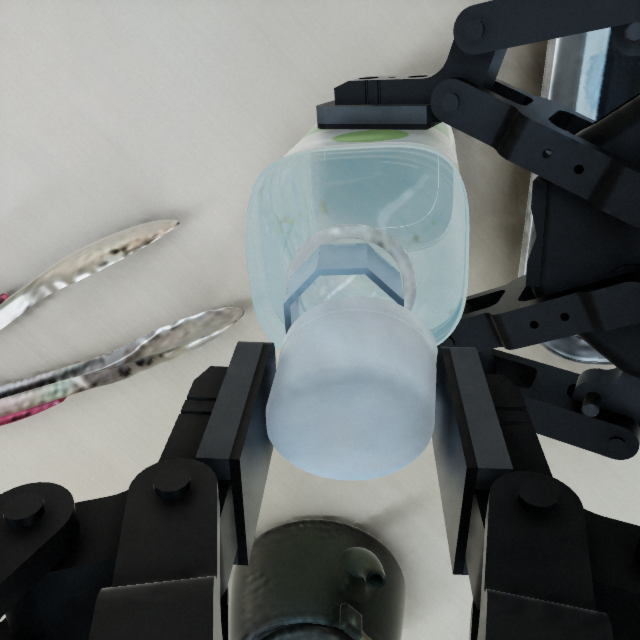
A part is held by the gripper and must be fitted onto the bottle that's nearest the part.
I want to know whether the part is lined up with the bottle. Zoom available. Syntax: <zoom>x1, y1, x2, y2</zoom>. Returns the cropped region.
<zoom>180, 210, 440, 470</zoom>
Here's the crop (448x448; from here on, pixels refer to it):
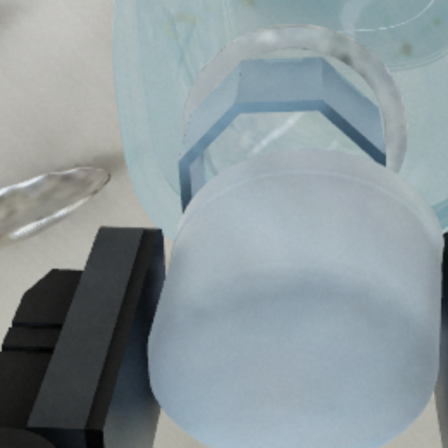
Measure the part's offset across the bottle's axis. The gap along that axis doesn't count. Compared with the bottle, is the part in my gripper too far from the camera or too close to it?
It's too far from the camera.
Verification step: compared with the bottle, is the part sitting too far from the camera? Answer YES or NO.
YES
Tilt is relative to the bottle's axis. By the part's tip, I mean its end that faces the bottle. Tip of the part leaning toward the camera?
Yes
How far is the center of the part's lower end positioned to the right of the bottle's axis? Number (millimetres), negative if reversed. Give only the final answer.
3.1
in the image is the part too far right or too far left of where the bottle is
too far right
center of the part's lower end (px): (308, 253)
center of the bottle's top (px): (284, 197)
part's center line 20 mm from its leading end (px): (306, 380)
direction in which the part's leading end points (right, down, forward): [0.06, -0.64, 0.77]
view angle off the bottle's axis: 25 deg
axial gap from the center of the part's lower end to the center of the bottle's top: 7.8 mm
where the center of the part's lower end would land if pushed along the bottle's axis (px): (308, 224)
